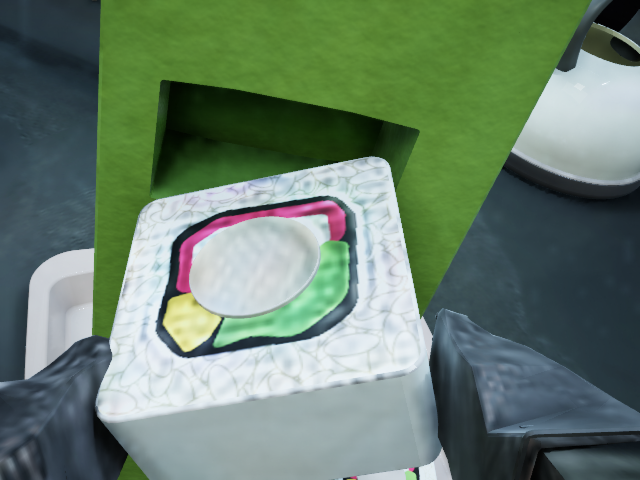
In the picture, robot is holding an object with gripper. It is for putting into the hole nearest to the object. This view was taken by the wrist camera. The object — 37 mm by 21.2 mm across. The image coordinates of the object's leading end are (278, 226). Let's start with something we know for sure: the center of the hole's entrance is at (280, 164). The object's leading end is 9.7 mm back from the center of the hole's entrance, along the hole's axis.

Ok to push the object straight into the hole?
No. Turn the object 26° clockwise, as seen from its back end. Move the object 5 mm towards the camera. Then guide it straight in.
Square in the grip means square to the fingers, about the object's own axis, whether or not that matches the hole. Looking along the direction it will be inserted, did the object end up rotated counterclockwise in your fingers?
Yes
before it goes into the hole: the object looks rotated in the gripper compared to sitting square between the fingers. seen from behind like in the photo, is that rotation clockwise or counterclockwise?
counterclockwise
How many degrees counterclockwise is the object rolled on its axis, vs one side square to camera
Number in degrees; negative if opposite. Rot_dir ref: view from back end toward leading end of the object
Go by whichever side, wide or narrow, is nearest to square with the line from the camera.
+15
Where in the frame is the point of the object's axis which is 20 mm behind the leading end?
(278, 326)
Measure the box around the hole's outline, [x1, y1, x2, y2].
[148, 74, 422, 237]
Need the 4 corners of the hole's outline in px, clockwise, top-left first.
(161, 74), (422, 126), (376, 237), (148, 200)
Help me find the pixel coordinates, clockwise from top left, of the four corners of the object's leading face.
(143, 200), (383, 152), (402, 250), (189, 289)
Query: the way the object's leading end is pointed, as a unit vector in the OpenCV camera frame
[-0.04, -0.68, 0.73]
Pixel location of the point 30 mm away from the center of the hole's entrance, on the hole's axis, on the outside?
(278, 306)
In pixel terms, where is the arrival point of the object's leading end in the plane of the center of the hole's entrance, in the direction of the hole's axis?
(279, 187)
